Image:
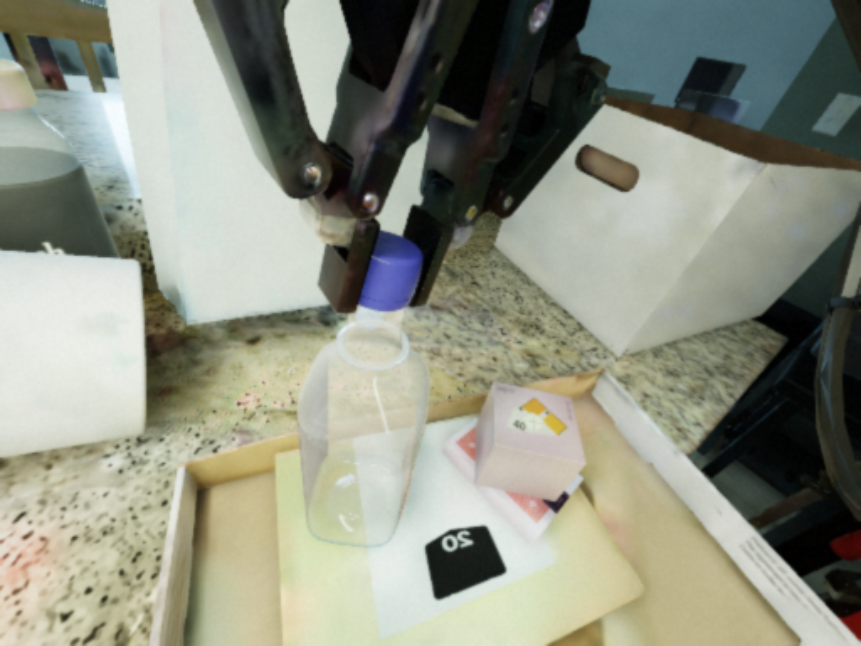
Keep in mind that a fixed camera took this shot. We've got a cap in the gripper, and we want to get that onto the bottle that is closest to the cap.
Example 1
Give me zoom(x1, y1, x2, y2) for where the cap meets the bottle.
zoom(290, 200, 460, 370)
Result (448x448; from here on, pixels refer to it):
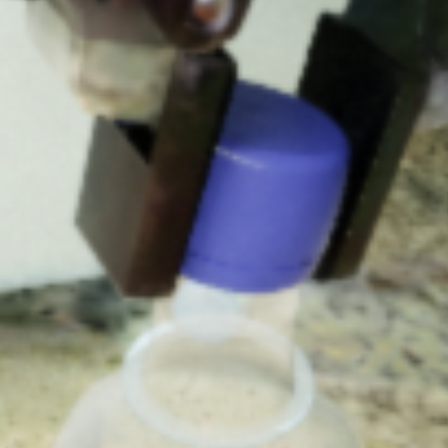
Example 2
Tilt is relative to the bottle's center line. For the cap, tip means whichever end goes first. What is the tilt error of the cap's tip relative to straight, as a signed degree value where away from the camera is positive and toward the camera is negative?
-6°
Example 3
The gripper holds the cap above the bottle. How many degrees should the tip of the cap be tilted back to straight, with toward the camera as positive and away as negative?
-6°
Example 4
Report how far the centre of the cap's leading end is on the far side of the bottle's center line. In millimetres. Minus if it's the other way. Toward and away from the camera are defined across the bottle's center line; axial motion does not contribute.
1.2
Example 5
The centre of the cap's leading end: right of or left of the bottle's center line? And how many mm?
Left, 1.3 mm
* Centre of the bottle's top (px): (228, 291)
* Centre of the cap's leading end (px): (224, 243)
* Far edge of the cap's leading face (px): (227, 200)
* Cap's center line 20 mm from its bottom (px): (255, 125)
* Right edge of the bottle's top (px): (300, 298)
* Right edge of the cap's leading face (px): (314, 264)
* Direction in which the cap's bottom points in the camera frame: [-0.30, 0.81, 0.51]
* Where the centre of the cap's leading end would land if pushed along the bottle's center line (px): (220, 286)
